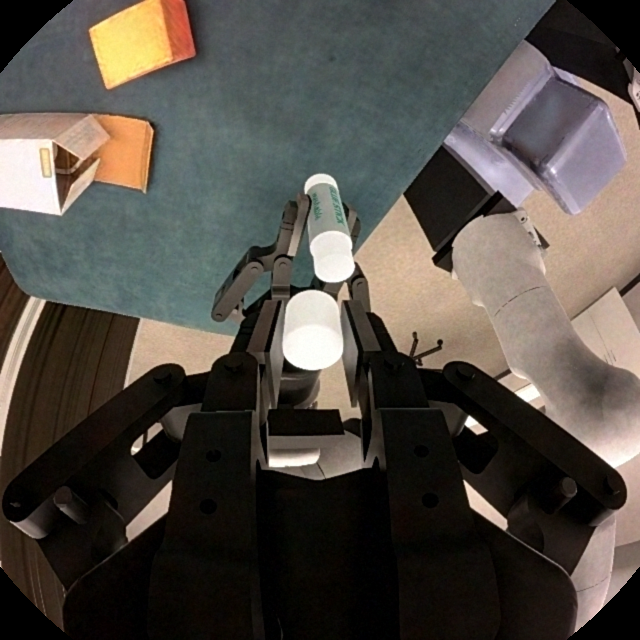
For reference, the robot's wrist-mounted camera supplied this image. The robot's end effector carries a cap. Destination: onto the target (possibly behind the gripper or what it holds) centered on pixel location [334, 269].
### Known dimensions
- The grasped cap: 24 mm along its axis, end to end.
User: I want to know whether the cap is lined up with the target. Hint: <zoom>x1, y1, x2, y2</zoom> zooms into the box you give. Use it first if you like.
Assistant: <zoom>210, 210, 390, 390</zoom>
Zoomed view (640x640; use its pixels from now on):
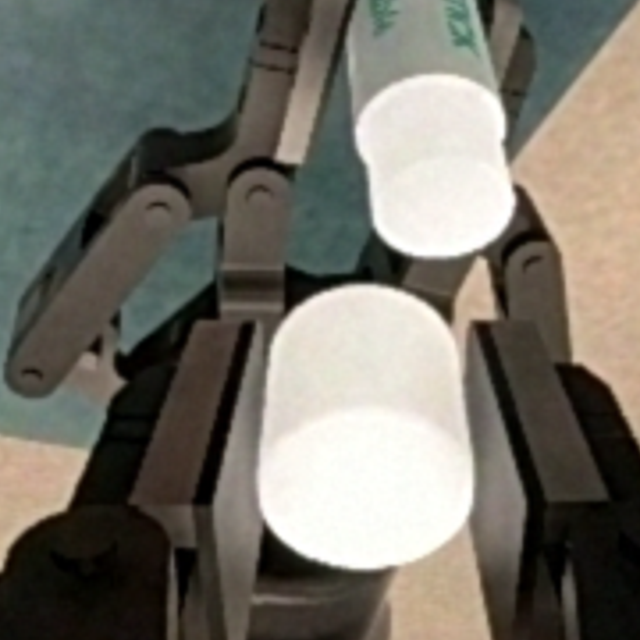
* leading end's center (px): [363, 365]
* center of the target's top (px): [444, 211]
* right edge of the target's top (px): [515, 203]
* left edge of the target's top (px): [372, 220]
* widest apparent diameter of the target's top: 142 px
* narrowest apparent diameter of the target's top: 96 px
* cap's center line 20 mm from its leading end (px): [365, 471]
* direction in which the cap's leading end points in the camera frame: [-0.03, -0.60, 0.80]
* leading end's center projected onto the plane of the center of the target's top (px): [351, 215]
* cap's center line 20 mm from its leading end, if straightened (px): [375, 509]

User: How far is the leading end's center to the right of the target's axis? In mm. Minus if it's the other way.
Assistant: -13.1

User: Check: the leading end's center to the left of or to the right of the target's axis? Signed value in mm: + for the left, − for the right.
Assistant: 13.1

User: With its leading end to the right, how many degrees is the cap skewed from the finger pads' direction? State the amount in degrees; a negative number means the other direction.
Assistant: 0

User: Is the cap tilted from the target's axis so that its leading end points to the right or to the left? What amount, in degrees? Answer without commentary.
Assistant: right, 1°

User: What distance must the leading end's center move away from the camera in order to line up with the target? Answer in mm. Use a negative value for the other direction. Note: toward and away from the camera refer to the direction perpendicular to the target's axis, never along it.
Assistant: 1.6

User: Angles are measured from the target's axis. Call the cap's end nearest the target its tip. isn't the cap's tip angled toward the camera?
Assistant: no

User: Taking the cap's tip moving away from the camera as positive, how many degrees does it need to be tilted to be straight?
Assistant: -20°
